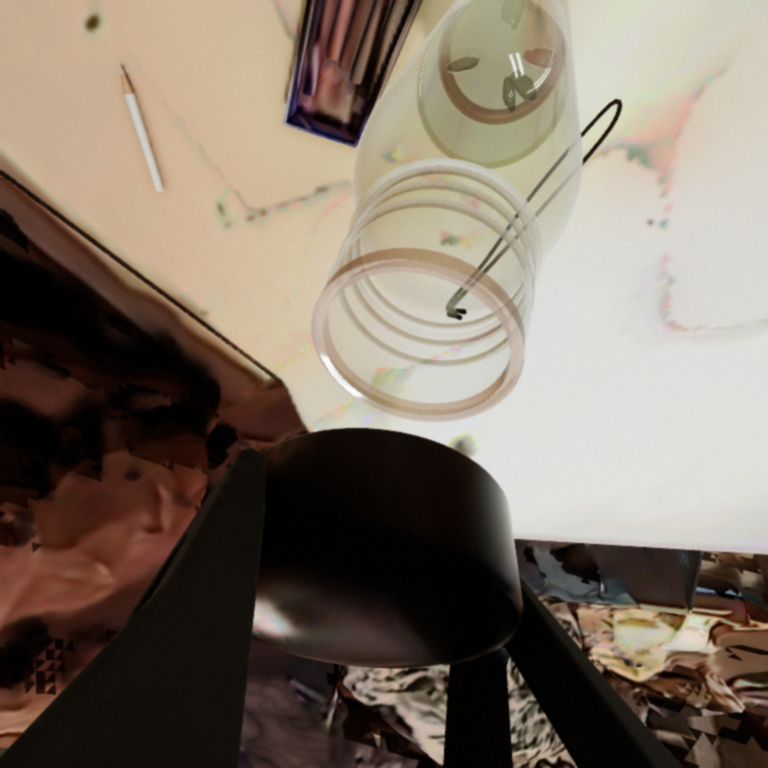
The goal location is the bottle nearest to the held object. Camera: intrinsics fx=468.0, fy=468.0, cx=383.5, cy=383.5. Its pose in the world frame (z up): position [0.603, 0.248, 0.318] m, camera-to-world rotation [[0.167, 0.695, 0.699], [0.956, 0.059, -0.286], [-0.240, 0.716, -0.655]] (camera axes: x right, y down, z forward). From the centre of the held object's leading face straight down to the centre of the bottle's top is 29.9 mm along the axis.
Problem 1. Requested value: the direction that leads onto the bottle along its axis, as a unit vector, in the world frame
[0.00, 0.00, -1.00]
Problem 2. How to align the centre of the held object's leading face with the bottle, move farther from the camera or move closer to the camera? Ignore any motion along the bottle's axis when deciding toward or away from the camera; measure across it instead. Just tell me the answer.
closer
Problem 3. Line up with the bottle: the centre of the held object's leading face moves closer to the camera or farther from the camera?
closer
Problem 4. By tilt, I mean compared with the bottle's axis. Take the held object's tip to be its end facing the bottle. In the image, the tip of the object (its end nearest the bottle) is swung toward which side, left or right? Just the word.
left
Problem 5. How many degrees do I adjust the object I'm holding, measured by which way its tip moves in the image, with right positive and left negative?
9°
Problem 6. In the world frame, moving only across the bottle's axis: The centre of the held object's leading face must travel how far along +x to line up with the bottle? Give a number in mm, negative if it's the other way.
-16.5
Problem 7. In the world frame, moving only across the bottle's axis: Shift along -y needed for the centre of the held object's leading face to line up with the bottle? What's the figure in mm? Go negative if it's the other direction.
-4.2
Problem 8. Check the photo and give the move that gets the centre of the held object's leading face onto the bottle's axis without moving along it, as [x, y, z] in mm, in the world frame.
[-16.5, 4.2, 0.0]
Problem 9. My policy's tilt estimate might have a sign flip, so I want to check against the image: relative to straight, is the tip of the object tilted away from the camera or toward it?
The tip is tilted away from the camera.
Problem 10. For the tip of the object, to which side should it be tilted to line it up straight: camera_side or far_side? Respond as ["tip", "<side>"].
["tip", "camera_side"]
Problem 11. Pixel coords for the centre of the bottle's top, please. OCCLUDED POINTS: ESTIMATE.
(412, 355)
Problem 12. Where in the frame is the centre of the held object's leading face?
(372, 515)
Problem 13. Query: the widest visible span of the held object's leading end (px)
272 px
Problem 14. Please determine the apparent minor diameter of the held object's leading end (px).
147 px
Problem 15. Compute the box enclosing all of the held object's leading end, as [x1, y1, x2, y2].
[238, 425, 509, 575]
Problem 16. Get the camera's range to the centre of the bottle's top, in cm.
10.1 cm
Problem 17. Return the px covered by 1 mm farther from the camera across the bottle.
3.3
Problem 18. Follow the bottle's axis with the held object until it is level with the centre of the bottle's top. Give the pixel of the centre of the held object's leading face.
(403, 404)
